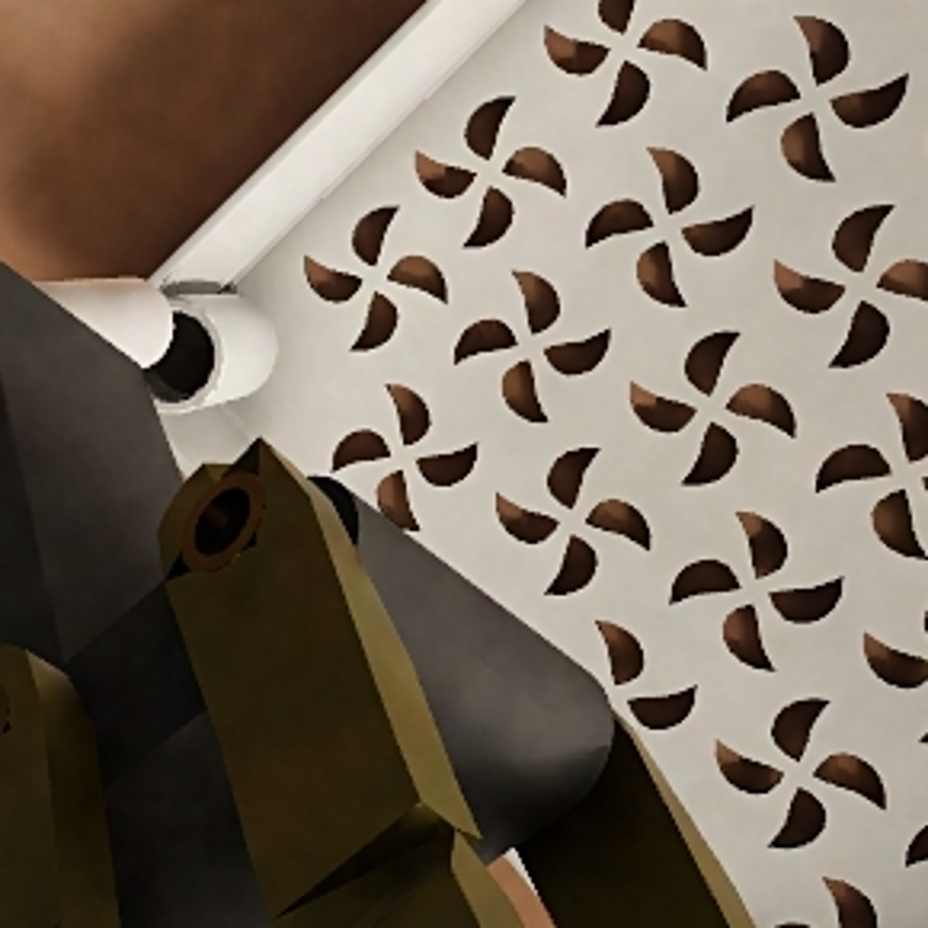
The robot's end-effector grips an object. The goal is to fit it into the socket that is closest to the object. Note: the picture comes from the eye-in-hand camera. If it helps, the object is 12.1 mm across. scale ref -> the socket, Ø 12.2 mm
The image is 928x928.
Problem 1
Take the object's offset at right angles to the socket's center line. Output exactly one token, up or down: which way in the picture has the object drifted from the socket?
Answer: up

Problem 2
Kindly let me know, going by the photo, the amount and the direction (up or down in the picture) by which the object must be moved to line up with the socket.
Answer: Down, 4.9 mm

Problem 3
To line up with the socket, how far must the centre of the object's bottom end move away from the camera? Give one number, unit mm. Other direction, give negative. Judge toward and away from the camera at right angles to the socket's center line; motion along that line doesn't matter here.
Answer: -1.0

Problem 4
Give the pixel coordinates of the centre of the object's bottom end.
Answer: (130, 323)

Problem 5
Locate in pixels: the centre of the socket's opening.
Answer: (169, 355)

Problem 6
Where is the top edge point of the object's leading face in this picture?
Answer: (124, 277)

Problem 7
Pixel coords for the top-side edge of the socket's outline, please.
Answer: (164, 310)

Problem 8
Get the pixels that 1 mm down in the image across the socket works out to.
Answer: 7.3

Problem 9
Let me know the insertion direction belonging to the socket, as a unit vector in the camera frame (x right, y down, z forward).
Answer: [0.38, -0.07, 0.92]

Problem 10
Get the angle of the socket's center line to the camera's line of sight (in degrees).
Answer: 20.9°

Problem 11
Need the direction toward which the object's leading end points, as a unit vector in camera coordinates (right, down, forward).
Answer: [0.37, -0.08, 0.92]

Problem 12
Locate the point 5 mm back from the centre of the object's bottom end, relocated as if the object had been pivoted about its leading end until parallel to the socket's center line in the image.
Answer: (115, 325)

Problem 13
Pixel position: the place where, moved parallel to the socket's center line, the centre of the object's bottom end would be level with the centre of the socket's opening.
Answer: (158, 320)
